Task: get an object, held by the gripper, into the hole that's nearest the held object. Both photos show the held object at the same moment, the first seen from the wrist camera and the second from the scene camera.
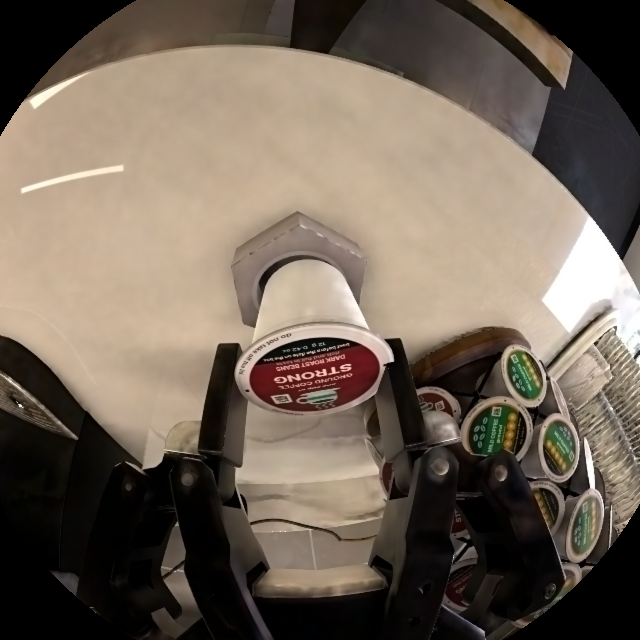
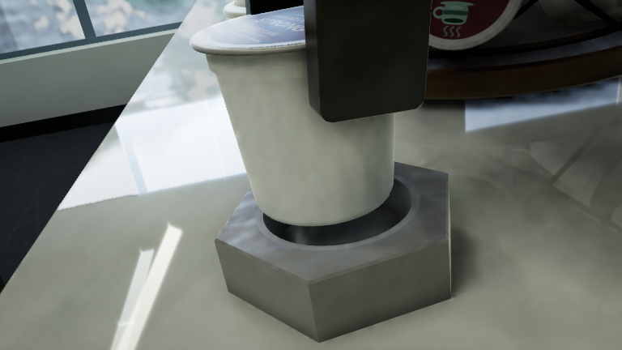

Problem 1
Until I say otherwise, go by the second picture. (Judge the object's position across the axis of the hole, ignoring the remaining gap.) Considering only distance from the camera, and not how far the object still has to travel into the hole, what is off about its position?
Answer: It is too far from the camera
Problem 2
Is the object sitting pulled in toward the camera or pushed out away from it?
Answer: Pushed out away from the camera, 2 mm.
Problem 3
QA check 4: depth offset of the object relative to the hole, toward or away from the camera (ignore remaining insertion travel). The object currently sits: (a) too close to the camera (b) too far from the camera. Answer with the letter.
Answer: b
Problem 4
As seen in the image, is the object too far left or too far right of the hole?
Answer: Too far left
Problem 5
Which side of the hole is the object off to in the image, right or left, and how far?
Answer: Left, 3 mm
